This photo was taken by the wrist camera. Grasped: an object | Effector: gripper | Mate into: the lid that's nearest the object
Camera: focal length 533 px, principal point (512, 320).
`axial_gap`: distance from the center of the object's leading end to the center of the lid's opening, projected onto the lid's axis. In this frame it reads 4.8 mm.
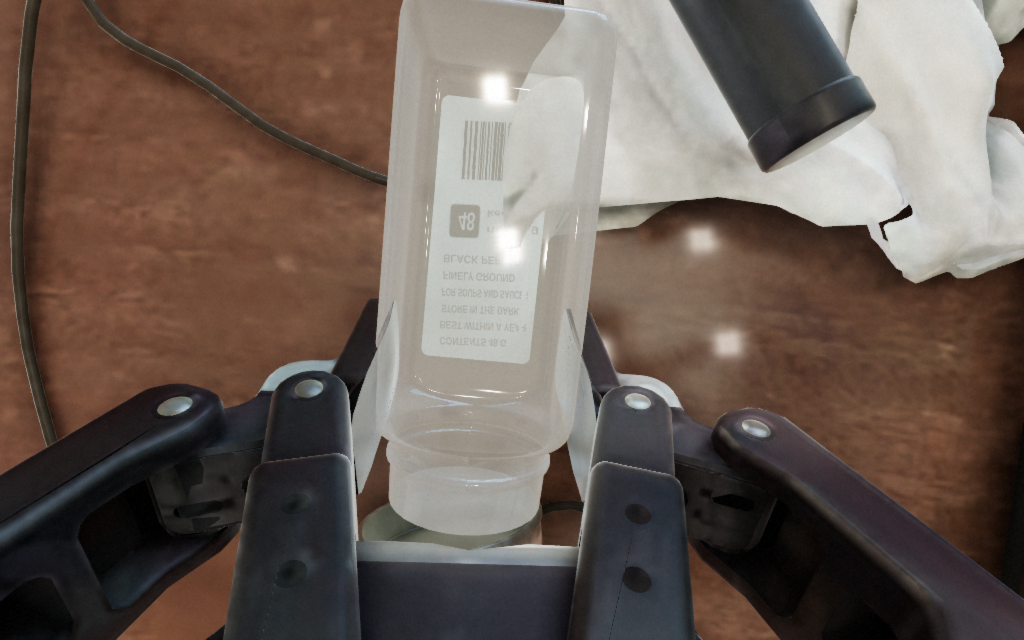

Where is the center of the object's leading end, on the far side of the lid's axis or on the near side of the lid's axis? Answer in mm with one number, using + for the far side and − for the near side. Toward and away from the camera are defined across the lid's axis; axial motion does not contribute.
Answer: -2
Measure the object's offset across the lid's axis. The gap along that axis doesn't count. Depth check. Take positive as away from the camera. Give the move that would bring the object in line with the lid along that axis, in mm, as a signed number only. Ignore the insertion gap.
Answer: +2
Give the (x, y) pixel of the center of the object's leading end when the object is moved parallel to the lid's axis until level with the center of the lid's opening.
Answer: (466, 516)
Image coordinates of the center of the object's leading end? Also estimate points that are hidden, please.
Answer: (464, 497)
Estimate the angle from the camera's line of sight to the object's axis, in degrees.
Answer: 65°
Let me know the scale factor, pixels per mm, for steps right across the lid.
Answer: 4.1
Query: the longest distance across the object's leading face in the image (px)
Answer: 150 px
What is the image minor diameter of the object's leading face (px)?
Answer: 67 px
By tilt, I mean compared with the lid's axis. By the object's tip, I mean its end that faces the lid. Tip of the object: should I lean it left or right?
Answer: Right.
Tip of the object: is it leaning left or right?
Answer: Left.
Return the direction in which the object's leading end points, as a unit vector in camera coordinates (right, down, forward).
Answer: [-0.10, 0.99, 0.11]
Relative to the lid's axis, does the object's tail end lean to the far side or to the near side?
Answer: Near side
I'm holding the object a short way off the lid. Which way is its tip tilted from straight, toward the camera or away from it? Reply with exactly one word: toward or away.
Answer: away
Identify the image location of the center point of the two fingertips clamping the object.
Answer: (478, 335)
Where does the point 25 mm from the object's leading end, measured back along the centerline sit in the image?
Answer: (474, 397)
